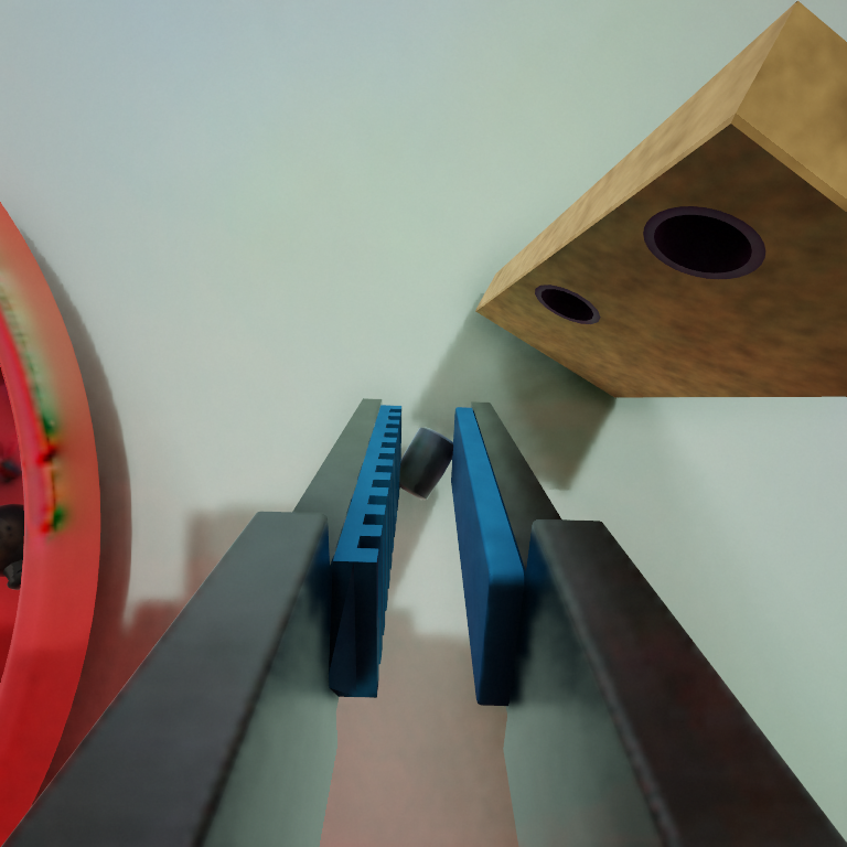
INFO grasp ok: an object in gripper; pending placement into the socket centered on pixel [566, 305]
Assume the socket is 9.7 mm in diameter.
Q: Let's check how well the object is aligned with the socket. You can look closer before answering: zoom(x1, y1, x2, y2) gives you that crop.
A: zoom(350, 260, 710, 620)
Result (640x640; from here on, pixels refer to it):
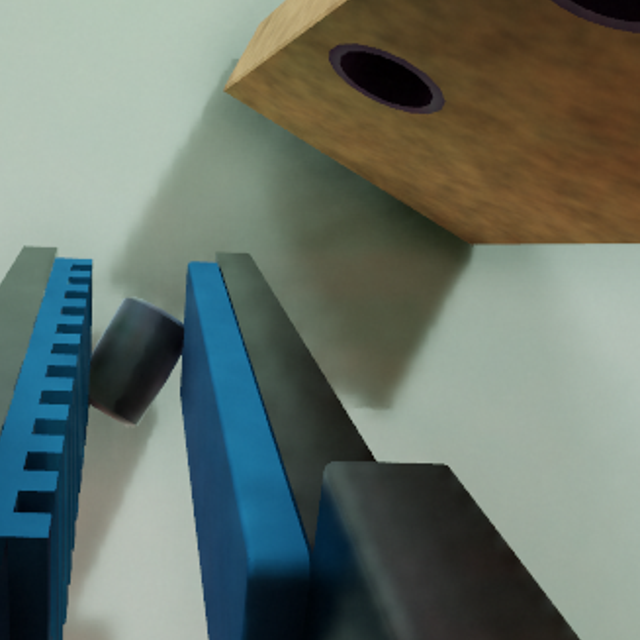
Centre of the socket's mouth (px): [385, 80]
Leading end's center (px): [160, 313]
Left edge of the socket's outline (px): [340, 57]
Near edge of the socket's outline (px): [398, 62]
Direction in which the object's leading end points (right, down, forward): [0.50, -0.85, 0.14]
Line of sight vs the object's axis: 82°
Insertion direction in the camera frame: [0.49, -0.87, 0.02]

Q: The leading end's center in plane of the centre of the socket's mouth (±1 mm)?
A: No
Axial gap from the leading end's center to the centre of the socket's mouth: 31 mm
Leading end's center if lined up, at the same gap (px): [234, 352]
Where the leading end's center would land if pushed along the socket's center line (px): [295, 70]
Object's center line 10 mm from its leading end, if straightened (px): [115, 393]

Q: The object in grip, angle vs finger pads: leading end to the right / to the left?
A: Right

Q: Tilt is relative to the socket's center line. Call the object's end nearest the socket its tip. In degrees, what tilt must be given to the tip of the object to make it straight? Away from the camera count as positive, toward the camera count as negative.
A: -7°

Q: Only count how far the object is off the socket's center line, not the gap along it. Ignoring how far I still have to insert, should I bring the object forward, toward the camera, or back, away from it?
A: I should bring it forward.

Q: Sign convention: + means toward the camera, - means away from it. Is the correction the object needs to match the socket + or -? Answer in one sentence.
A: The correction is +.
